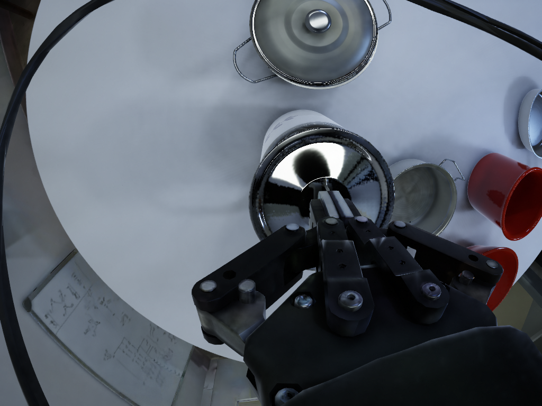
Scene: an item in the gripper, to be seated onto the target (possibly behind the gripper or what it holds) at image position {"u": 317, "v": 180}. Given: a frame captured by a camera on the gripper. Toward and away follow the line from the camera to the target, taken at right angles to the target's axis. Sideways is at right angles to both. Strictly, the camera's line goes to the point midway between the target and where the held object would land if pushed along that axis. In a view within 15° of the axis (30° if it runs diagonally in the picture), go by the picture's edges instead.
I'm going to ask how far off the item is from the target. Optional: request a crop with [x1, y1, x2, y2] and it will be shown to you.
[180, 80, 390, 290]
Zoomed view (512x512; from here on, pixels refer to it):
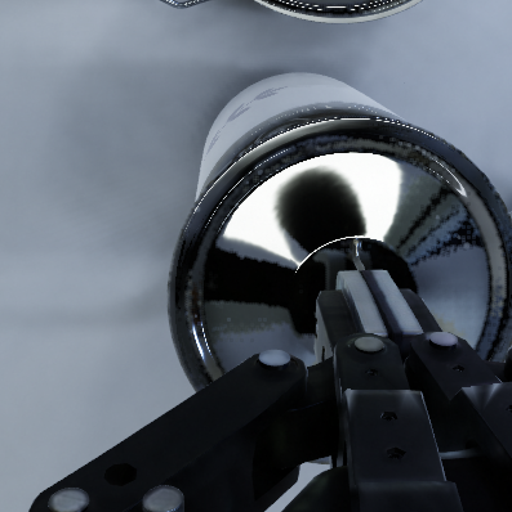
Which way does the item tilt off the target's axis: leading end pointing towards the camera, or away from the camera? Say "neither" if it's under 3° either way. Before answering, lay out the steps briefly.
Leading end at (351, 300)
10 mm back along its center line: (358, 310)
If it were straight, that would be at (358, 316)
The difference has a component of 4.5 px towards the camera
At about 3.42 px/mm, that's 4.5 / 3.42 = 1.3 mm
Its tail end leans asin(1.3 / 10) = 7° that way, so its leading end points away from the camera
Final answer: away
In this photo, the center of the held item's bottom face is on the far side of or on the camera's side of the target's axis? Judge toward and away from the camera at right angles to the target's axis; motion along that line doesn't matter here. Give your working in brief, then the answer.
Leading end at (351, 300), target at (334, 246)
Gap along the axis ≈ 11.7 mm
Pushed straight on, it lands at (345, 283)
Its miss has a component of 38.4 px away from the camera
Scale that way ≈ 3.22 px/mm
Offset = 38.4 / 3.22 = 11.9 mm
Final answer: far side
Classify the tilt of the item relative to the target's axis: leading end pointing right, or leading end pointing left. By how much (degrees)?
4° left
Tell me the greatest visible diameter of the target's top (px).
283
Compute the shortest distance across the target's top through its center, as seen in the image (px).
264
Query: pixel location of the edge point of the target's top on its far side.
(381, 359)
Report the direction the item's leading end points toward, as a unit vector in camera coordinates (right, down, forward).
[0.01, -0.27, 0.96]
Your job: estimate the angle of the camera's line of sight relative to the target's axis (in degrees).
22
